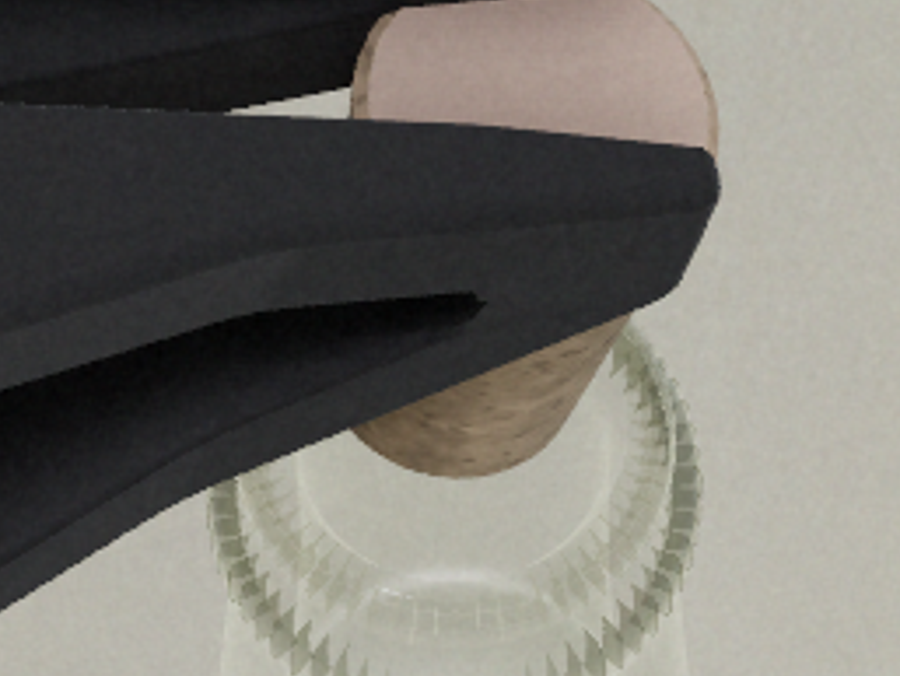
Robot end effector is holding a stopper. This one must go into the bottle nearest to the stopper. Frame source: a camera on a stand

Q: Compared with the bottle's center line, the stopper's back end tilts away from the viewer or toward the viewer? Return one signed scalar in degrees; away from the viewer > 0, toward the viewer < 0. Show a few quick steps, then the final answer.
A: If it were straight, the stopper would be seen about 26° from end-on
It's seen about 30° from end-on
Its back end leans 30 - 26 = 4° away from the viewer, so its leading end points toward the viewer
So: 4
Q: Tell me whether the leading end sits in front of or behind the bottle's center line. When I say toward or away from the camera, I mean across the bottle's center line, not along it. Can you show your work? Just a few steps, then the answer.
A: Leading end at [446, 367], bottle at [453, 420]
Gap along the axis ≈ 4.6 mm
Pushed straight in, it lands at [446, 398]
Its miss has a component of 21.8 px away from the viewer
Scale that way ≈ 14.18 px/mm
Offset = 21.8 / 14.18 = 1.5 mm
So: Behind
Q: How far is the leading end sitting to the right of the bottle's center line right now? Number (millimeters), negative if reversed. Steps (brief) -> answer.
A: Leading end at [446, 367], bottle at [453, 420]
Gap along the axis ≈ 4.6 mm
Pushed straight in, it lands at [446, 398]
Its miss has a component of 7.7 px to the left
Scale that way ≈ 15.69 px/mm
Offset = 7.7 / 15.69 = 0.5 mm
So: -0.5
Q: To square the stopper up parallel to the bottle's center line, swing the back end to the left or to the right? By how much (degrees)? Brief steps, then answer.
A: Leading end at [446, 367]
30 mm back along its center line: [528, 136]
If it were straight, that would be at [446, 155]
The difference has a component of 82.8 px to the right
At about 16.37 px/mm, that's 82.8 / 16.37 = 5.1 mm
Its back end leans asin(5.1 / 30) = 10° that way, so its leading end points to the left
So: Left, 10°
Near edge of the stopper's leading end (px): [447, 485]
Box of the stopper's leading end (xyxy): [314, 251, 577, 486]
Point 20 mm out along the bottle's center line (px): [453, 283]
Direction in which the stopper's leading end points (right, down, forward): [-0.17, 0.46, 0.87]
